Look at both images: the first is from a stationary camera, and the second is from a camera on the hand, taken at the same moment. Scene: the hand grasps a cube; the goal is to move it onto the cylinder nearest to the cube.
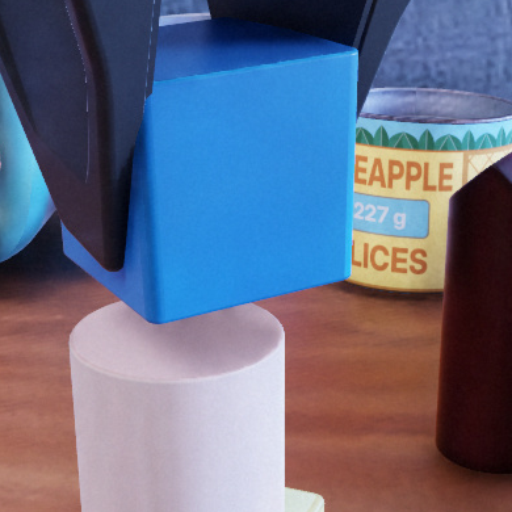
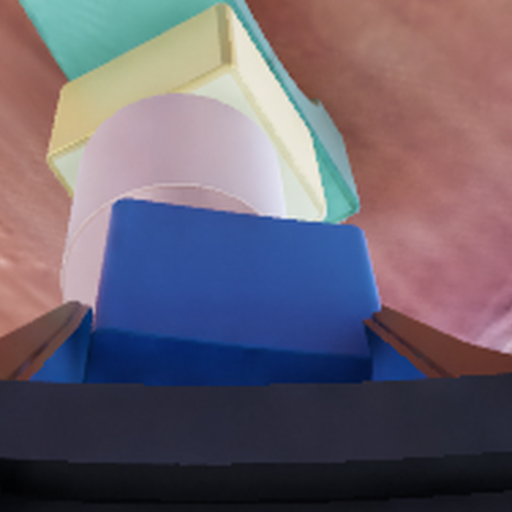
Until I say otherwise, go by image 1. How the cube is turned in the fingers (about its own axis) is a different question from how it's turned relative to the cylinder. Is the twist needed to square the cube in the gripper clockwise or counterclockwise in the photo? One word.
counterclockwise
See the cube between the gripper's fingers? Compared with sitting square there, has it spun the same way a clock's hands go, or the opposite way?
It has spun the same way as a clock's hands, by 8.6°.
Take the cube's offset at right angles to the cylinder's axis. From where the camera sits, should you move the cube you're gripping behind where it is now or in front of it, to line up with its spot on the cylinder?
In front
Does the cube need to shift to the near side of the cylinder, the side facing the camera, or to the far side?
near
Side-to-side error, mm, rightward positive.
3.8 mm
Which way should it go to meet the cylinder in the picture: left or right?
Left
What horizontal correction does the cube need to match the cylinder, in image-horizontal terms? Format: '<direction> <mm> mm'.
left 3.8 mm
